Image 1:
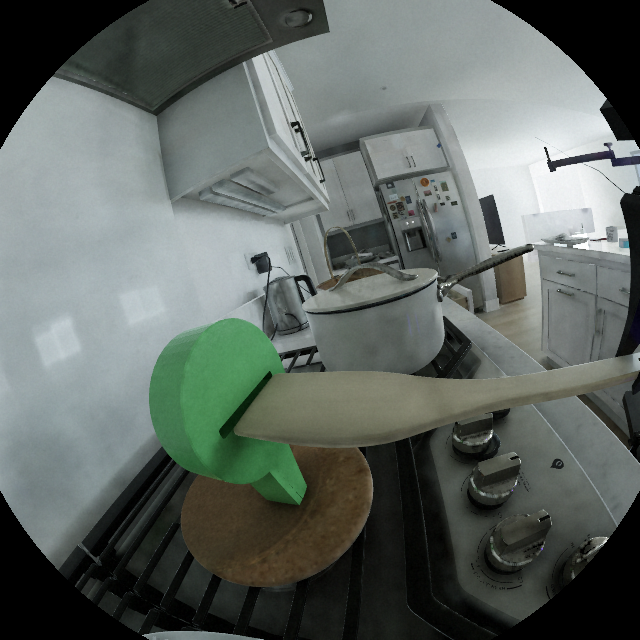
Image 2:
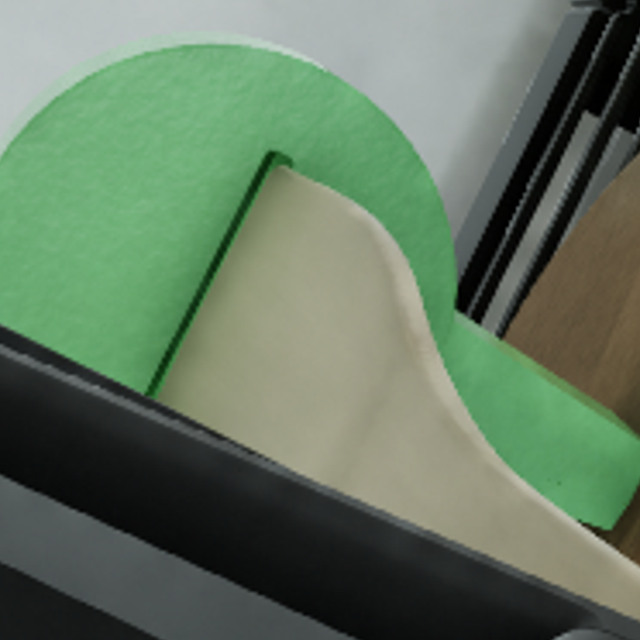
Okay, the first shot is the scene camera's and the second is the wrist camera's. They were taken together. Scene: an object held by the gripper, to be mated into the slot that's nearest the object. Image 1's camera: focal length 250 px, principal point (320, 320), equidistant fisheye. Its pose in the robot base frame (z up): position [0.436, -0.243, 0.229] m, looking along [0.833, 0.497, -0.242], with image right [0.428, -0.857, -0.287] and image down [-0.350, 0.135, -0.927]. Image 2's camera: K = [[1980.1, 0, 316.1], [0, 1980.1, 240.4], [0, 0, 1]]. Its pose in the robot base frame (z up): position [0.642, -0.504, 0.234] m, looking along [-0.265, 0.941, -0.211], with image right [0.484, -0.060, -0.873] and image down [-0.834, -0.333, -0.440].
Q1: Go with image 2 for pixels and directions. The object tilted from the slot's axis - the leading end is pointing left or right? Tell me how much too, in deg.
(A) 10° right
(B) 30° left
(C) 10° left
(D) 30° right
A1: C
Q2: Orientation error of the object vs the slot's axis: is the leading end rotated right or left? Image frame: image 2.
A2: Left
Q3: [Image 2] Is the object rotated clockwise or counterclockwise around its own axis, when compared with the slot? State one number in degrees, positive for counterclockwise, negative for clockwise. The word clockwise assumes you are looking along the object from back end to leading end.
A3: -1
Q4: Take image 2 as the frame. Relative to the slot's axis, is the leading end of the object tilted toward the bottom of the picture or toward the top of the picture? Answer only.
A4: Up
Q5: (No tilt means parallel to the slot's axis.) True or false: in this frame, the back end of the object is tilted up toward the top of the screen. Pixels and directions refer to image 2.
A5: False
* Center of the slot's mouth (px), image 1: (249, 400)
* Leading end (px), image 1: (254, 399)
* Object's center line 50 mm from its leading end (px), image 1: (339, 404)
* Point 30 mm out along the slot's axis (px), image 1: (293, 398)
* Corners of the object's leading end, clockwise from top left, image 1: (272, 374), (273, 378), (233, 432), (231, 427)
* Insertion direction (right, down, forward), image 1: [-0.92, 0.19, 0.34]
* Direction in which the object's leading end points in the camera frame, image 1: [-0.97, 0.06, 0.26]
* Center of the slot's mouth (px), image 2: (212, 293)
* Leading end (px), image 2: (211, 297)
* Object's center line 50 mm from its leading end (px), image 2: (285, 363)
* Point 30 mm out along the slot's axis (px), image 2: (227, 327)
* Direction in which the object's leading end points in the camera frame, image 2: [-0.31, -0.21, 0.93]
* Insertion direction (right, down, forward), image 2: [-0.14, -0.18, 0.97]
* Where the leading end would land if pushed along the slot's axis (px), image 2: (209, 292)
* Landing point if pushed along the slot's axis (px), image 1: (249, 400)
